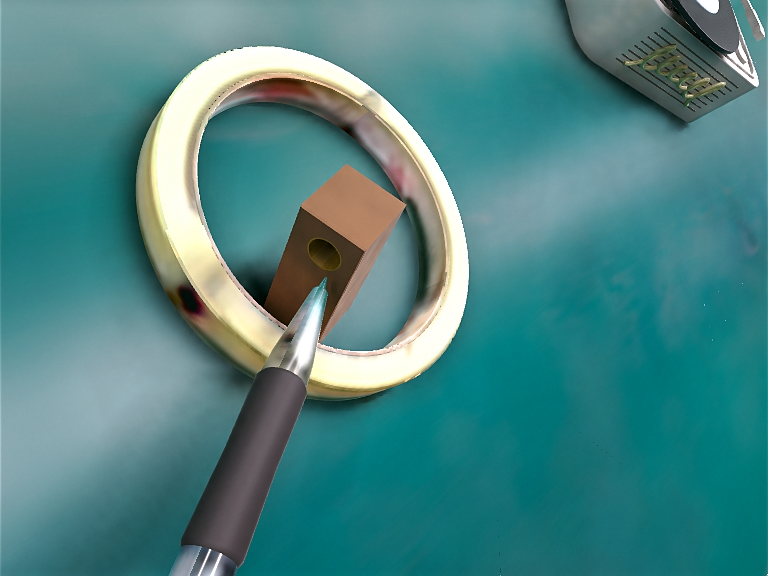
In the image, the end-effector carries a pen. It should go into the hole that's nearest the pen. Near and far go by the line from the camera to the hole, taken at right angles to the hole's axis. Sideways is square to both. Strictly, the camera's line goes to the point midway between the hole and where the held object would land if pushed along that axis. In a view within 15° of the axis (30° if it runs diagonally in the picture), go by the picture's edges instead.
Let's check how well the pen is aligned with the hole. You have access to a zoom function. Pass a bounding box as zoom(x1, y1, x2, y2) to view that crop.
zoom(230, 220, 400, 390)
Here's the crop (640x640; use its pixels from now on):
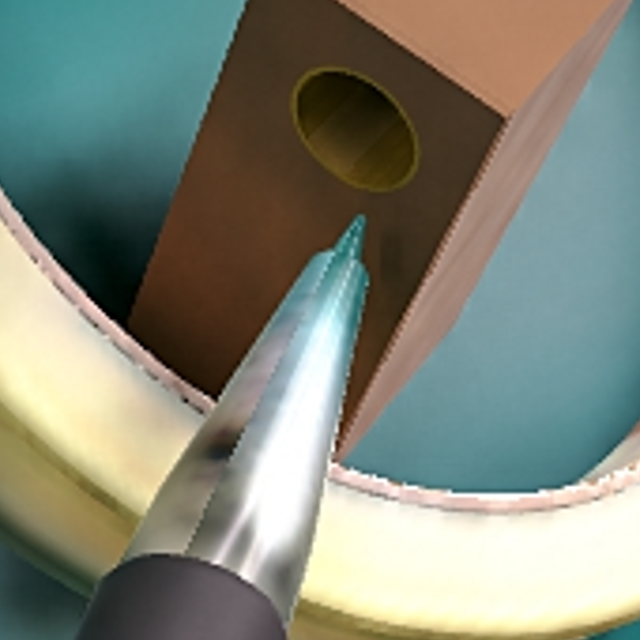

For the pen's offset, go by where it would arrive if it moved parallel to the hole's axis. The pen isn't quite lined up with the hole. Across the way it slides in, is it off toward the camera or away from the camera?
away

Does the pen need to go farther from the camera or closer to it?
Closer to the camera, by 2 mm.

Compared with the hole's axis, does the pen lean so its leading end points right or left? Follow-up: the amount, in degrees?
15° left

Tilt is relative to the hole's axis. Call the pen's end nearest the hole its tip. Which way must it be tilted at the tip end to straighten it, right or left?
right
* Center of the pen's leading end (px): (361, 219)
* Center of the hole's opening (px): (354, 129)
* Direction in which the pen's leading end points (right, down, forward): [0.23, -0.71, 0.67]
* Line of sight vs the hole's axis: 49°
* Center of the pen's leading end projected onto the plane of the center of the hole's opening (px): (388, 189)
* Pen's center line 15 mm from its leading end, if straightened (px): (203, 391)
